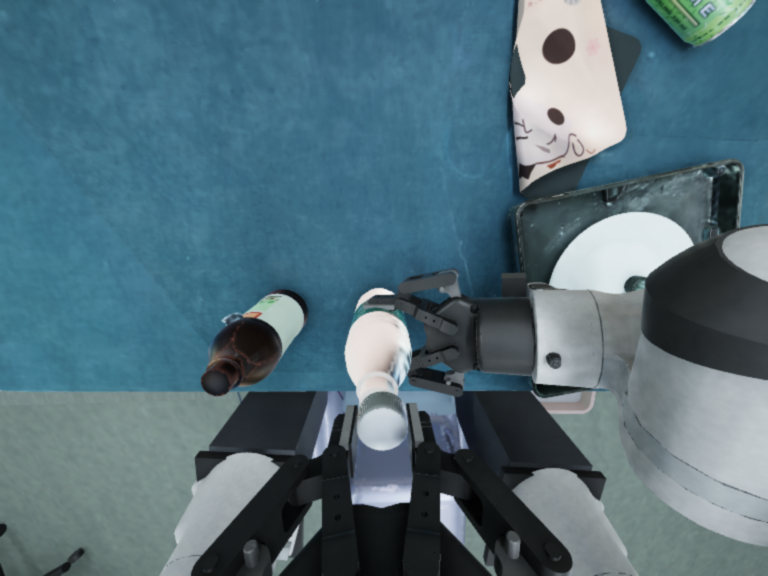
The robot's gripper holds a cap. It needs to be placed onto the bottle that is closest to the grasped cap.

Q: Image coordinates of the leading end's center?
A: (382, 412)
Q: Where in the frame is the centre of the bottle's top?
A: (376, 403)
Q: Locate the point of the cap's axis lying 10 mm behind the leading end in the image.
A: (382, 421)
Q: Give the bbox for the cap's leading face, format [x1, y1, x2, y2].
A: [358, 391, 406, 432]
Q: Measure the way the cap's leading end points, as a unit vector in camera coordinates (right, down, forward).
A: [-0.01, -0.23, 0.97]
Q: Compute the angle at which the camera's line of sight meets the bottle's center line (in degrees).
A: 35
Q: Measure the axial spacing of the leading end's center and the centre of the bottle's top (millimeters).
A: 11
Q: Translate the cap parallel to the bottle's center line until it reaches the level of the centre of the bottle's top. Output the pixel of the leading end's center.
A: (382, 402)
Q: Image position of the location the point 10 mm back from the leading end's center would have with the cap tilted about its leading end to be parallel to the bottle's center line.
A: (382, 422)
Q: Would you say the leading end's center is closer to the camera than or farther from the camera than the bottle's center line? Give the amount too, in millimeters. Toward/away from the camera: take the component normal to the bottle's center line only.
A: 0 mm
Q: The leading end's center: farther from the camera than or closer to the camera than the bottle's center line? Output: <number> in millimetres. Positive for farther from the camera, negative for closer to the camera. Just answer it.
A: 0
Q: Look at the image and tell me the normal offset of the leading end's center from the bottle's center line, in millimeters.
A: 4
